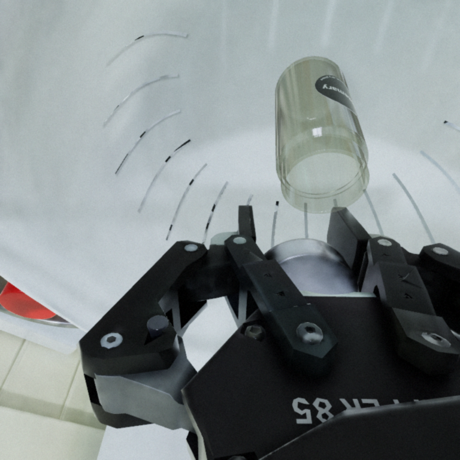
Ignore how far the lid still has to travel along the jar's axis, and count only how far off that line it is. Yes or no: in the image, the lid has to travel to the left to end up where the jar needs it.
No
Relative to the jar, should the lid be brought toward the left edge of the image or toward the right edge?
It should be brought toward the right edge.
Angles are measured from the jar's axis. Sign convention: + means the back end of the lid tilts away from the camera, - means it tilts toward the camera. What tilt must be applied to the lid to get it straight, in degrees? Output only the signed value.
+24
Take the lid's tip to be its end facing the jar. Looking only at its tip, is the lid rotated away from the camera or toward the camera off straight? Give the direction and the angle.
Away from the camera, 24°
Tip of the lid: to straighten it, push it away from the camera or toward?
Toward
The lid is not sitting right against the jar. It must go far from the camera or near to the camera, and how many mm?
Near to the camera, by 26.3 mm.
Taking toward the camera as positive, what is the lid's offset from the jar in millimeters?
-26.3 mm
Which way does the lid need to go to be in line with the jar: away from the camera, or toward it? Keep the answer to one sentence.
It needs to go toward the camera.
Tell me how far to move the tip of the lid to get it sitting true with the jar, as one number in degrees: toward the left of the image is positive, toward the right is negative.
-11°
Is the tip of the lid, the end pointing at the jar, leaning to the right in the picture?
No
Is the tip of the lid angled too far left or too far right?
Too far left
